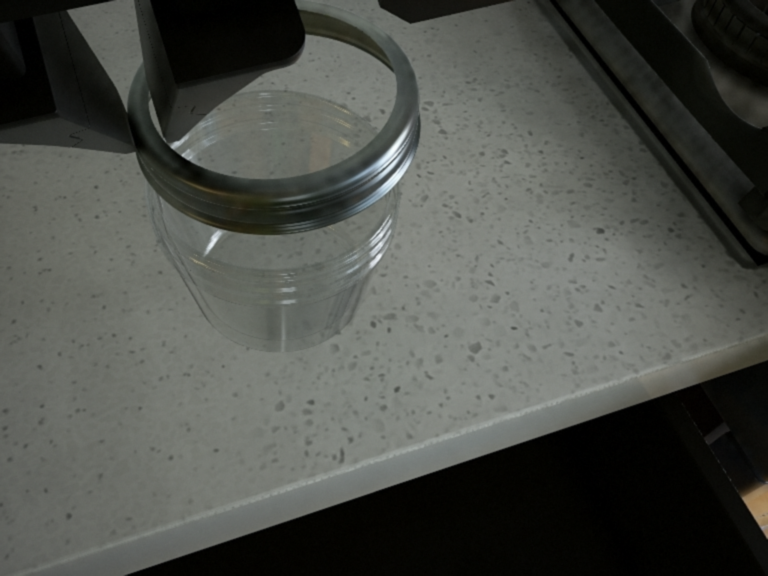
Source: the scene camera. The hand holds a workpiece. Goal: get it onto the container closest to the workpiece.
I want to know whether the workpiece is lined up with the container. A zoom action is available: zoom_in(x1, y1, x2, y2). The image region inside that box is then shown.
zoom_in(60, 0, 500, 440)
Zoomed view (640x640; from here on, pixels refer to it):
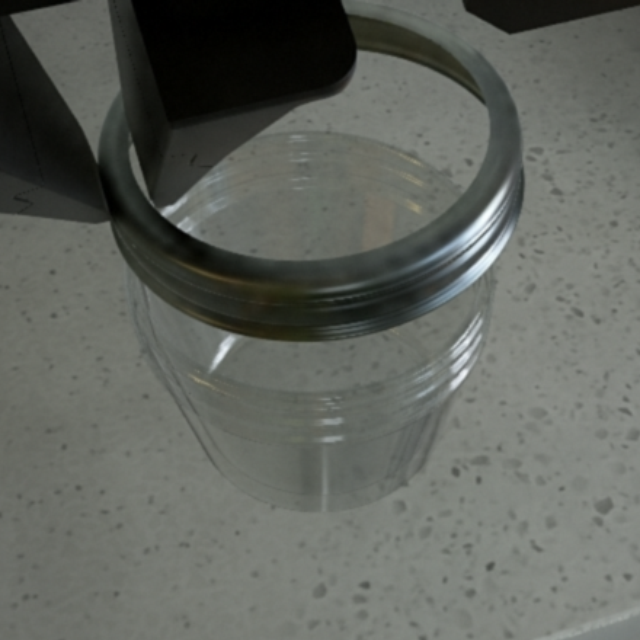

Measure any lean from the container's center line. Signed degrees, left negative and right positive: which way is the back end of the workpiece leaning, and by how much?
-4.2°

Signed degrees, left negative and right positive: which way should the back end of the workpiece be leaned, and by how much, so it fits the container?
+4.2°

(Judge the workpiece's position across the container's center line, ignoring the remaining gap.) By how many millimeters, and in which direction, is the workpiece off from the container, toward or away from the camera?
7.9 mm away from the camera

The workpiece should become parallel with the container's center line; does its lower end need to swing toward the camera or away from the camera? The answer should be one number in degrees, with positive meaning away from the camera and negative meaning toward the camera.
-1.0

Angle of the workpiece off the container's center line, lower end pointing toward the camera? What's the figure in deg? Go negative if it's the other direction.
-1.0

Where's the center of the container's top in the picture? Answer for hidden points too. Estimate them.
[313, 249]

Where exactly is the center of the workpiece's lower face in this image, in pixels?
[319, 178]

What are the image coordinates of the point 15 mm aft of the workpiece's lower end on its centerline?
[311, 125]

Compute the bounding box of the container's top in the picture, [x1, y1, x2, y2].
[123, 127, 494, 399]

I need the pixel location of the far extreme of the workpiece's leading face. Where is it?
[311, 46]

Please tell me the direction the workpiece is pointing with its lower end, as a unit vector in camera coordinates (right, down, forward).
[-0.02, 0.53, 0.85]

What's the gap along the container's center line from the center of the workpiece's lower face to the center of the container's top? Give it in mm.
13.8 mm

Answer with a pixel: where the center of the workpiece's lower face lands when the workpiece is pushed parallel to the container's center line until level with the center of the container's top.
[321, 224]

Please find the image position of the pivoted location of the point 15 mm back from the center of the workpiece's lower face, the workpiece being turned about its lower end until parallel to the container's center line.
[316, 124]

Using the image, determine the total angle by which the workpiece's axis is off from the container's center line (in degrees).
4.3°
